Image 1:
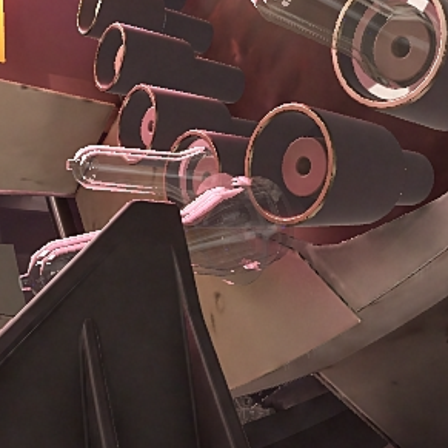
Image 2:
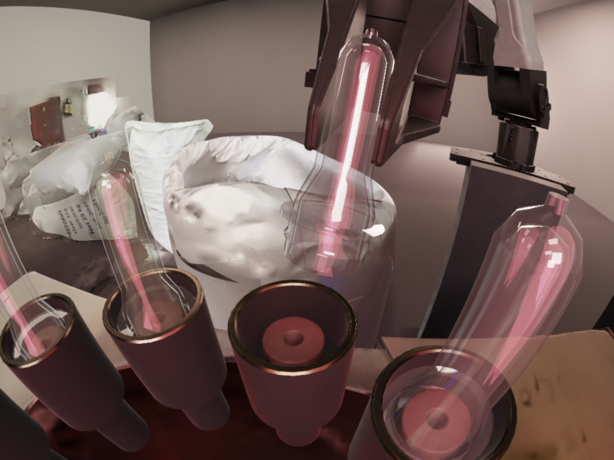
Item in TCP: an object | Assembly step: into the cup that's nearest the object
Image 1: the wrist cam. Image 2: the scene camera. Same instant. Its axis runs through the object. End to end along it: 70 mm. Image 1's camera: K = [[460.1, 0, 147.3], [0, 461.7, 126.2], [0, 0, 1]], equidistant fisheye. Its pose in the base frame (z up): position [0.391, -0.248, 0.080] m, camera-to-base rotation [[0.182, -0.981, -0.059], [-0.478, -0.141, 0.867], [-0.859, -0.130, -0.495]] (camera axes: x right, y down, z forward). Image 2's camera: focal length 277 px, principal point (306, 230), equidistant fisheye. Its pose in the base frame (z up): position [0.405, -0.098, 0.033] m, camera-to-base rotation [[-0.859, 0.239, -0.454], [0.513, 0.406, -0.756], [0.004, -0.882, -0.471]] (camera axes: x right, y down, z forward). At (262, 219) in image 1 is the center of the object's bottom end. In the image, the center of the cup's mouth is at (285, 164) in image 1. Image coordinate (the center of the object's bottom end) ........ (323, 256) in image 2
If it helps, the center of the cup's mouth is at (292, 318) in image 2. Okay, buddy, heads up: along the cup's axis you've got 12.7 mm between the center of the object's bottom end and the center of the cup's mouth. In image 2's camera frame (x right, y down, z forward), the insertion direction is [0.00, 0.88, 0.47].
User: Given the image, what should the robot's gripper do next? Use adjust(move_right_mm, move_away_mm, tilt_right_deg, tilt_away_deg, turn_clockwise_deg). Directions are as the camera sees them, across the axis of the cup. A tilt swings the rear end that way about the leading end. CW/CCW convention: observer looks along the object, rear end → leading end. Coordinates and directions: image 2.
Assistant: adjust(-9.3, -14.7, -11, -8, 0)
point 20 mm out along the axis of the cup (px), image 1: (238, 159)
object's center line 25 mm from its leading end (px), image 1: (191, 240)
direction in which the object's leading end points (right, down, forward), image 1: [0.87, -0.11, 0.49]
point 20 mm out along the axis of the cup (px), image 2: (290, 264)
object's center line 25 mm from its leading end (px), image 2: (342, 178)
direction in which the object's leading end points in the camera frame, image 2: [-0.19, 0.92, 0.33]
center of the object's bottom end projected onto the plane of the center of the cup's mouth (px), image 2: (322, 287)
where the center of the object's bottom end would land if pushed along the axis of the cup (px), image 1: (291, 219)

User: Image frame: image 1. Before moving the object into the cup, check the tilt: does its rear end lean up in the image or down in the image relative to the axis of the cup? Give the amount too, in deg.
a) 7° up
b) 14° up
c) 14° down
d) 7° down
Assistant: c

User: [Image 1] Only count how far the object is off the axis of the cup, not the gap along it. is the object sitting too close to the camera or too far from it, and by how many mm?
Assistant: too close to the camera, 4.3 mm

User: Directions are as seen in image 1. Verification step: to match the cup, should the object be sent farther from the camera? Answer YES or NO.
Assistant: YES
